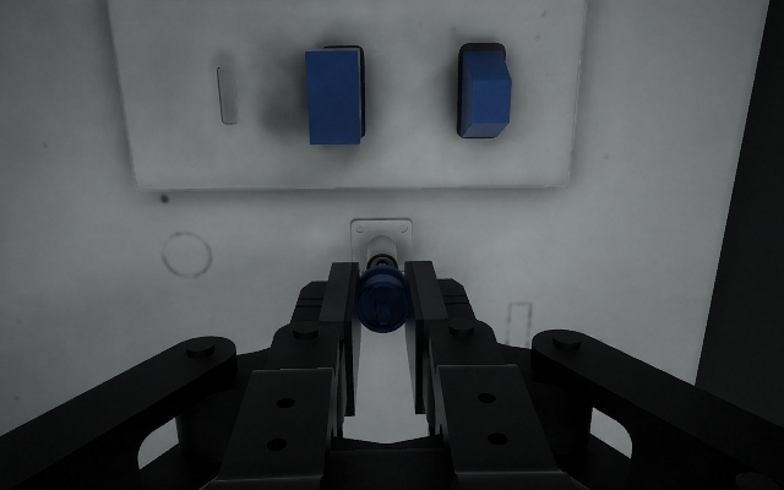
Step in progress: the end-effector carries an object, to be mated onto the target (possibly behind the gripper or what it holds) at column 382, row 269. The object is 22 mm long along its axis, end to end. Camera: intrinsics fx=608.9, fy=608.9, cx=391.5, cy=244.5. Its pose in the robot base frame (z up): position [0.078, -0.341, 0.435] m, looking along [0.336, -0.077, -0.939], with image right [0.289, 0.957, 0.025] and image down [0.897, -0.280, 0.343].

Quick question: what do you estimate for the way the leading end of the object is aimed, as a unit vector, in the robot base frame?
[0.13, -0.04, -0.99]
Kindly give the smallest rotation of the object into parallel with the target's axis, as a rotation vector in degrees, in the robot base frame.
[2, 8, 0]
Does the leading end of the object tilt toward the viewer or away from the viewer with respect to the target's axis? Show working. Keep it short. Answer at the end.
If it were straight, the object would be seen about 24° from end-on
It's seen about 16° from end-on
Its rear end leans 24 - 16 = 8° toward the viewer, so its leading end points away from the viewer
=> Away
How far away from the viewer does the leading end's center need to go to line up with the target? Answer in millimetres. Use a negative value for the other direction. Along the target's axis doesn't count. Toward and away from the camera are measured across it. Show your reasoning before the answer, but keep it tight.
Leading end at [382, 290], target at [382, 269]
Gap along the axis ≈ 1.9 mm
Pushed straight on, it lands at [382, 287]
Its miss has a component of 18.3 px away from the viewer
Scale that way ≈ 3.43 px/mm
Offset = 18.3 / 3.43 = 5.3 mm
=> -5.3
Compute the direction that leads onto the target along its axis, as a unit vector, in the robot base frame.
[0.00, 0.00, -1.00]
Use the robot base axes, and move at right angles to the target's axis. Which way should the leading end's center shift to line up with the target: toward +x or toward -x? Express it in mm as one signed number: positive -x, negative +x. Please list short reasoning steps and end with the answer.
Move to the right ≈ 0.1 mm, along [0.27, 0.96, 0.00]
Move away from the viewer ≈ -5.3 mm, along [0.96, -0.27, 0.00]
x: 0.1 × 0.27 + -5.3 × 0.96 = -5.1 mm
=> 5.1
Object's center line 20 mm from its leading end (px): [382, 314]
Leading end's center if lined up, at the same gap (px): [382, 271]
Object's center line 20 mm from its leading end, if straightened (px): [383, 325]
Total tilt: 8°
